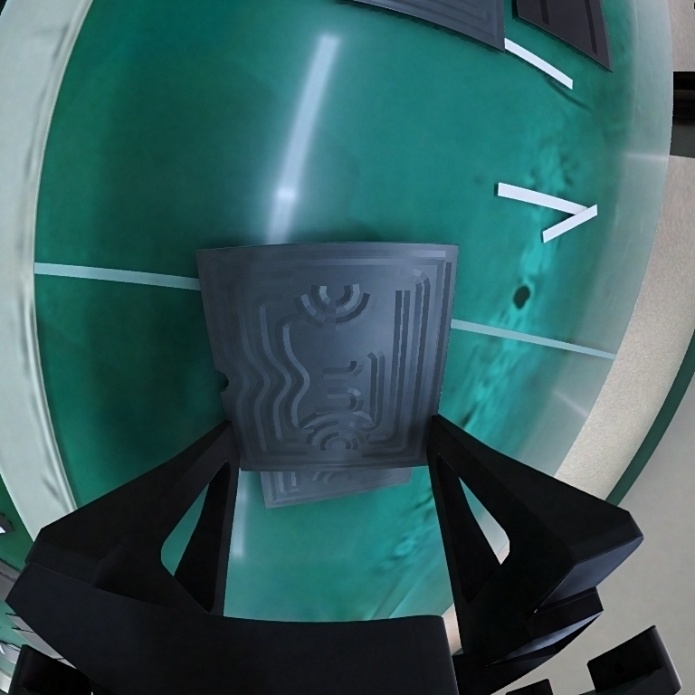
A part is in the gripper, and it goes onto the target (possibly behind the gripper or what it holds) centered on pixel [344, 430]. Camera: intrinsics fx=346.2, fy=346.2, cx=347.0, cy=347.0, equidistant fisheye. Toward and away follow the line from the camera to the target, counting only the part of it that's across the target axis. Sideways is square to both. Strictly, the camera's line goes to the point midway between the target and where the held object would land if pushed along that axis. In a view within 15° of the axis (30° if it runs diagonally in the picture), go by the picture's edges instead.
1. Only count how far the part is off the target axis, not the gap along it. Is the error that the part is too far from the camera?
No
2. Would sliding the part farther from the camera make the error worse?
No
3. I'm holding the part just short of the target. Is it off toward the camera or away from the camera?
It's off toward the camera.
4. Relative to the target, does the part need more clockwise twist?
Yes.
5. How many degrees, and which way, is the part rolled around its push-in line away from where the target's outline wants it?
3° counterclockwise.
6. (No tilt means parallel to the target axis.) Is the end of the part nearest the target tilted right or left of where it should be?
right
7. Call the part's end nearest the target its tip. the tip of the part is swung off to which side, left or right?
right
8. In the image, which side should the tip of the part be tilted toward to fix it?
Left
